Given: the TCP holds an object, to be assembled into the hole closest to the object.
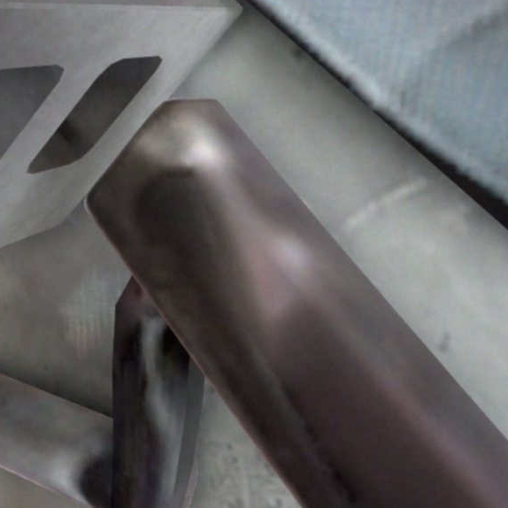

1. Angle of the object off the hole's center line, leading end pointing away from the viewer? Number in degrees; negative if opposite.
7.3

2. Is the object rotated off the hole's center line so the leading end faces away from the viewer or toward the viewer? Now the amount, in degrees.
7.3° away

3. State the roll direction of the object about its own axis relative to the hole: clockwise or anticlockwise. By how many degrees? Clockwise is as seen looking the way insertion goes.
0.5° anticlockwise

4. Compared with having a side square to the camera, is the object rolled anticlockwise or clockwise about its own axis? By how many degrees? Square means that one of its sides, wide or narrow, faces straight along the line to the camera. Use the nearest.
28.3° anticlockwise

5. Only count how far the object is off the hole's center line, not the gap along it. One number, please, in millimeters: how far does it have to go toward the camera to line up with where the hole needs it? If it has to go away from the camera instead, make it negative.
-2.1 mm

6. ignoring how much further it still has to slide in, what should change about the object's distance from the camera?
make it farther

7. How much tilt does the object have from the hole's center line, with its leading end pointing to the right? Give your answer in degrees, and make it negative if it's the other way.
2.5

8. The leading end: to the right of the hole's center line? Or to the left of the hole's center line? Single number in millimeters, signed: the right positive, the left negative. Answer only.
3.5

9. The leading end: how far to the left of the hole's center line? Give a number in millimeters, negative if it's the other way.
-3.5
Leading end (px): (146, 147)
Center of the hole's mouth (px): (94, 115)
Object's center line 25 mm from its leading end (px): (225, 245)
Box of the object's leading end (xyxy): [72, 92, 219, 203]
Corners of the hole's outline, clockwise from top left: (111, 59), (169, 54), (81, 160), (17, 178)
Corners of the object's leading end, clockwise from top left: (161, 92), (219, 93), (134, 193), (72, 203)
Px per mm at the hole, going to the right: 4.9
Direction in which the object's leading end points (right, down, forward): [-0.59, -0.74, 0.34]
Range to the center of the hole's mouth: 16.4 cm
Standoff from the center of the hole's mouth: 12.8 mm
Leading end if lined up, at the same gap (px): (135, 161)
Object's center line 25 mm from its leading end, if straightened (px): (231, 243)
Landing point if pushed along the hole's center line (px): (105, 101)
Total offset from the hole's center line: 4.1 mm
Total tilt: 7.7°
